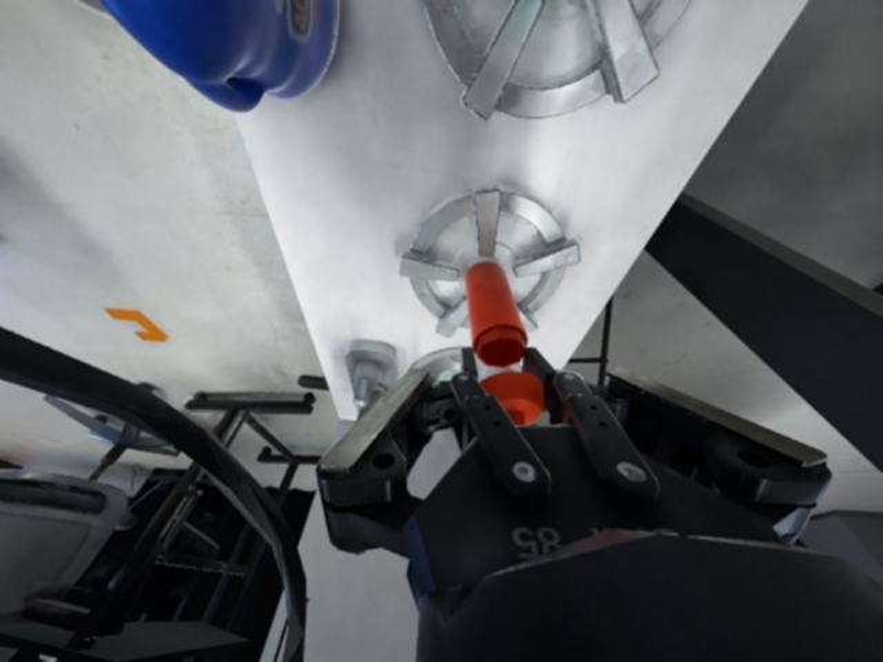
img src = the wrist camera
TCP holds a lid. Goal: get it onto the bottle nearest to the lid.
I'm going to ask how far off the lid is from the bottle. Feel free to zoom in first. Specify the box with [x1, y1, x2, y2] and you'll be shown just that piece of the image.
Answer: [400, 300, 560, 460]
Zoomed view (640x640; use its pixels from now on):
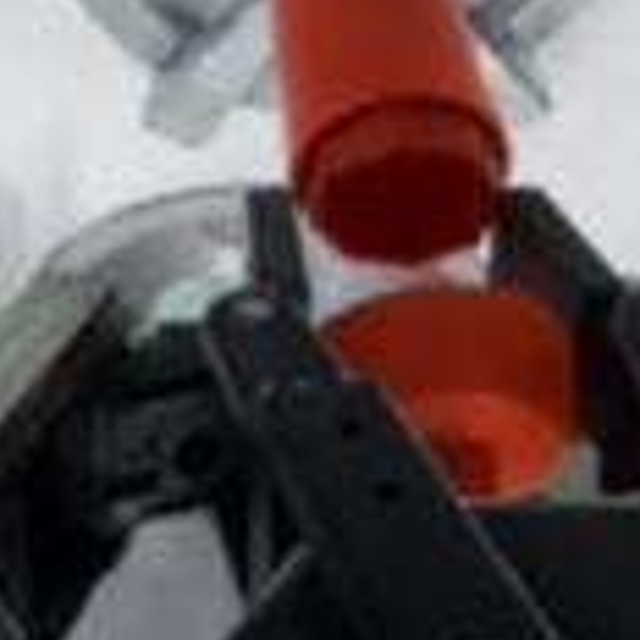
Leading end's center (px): (427, 366)
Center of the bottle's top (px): (406, 212)
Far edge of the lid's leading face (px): (438, 435)
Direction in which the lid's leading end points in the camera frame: [0.02, -0.70, 0.72]
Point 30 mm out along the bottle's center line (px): (433, 384)
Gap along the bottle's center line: 31 mm
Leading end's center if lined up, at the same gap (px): (433, 388)
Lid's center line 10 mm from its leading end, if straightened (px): (438, 436)
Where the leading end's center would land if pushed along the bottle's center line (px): (400, 189)
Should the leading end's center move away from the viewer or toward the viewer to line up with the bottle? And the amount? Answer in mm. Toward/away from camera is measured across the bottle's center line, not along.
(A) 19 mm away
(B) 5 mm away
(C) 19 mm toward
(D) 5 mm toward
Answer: B
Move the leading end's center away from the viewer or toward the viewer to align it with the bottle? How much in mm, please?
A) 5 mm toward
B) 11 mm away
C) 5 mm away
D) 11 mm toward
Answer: C
